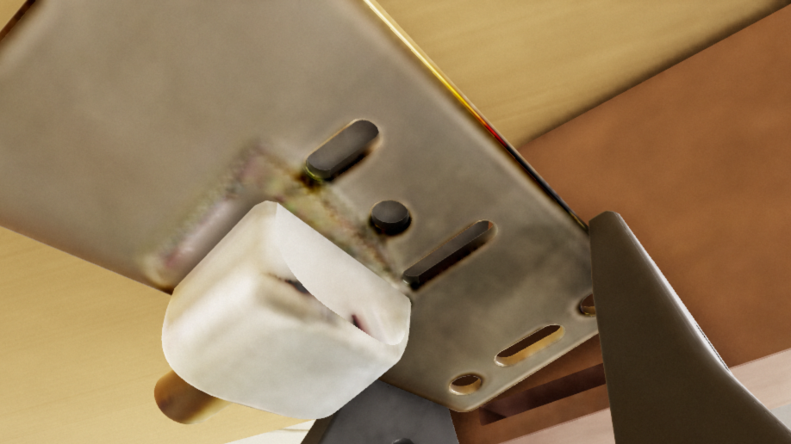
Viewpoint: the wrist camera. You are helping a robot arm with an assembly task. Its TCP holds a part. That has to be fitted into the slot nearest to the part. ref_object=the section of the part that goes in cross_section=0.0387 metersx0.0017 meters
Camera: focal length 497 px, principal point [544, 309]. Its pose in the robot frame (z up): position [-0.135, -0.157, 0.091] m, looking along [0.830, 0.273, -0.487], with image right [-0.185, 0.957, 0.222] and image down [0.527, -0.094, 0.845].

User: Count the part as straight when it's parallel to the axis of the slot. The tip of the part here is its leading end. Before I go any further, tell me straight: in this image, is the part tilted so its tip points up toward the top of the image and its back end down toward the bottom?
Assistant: No
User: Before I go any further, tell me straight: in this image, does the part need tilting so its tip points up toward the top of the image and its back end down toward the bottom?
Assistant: Yes
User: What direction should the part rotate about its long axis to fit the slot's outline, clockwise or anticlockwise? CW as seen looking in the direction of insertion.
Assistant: Clockwise
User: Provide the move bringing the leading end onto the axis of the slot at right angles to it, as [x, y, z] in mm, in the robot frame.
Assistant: [-0.6, 0.8, 2.1]
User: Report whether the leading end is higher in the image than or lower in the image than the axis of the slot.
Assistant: Higher
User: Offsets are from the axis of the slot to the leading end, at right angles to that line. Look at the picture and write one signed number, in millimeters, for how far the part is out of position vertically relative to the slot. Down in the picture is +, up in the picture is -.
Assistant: -2 mm
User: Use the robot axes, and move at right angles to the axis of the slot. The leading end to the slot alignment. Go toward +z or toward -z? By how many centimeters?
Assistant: 0.2 cm +z
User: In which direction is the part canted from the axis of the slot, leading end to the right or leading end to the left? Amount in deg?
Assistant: 8° right
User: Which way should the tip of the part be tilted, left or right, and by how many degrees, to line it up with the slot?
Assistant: Left, 8 degrees
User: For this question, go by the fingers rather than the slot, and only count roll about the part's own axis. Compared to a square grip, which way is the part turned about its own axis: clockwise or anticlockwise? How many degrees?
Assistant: 6° anticlockwise
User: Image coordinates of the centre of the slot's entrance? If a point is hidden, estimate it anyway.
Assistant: [577, 382]
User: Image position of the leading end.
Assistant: [550, 360]
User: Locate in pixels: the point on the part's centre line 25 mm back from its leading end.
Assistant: [445, 291]
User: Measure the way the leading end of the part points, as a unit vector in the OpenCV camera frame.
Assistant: [0.55, 0.43, 0.72]
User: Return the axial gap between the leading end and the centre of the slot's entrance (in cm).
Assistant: 0.8
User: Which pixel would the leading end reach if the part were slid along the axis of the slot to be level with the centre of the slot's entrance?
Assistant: [569, 373]
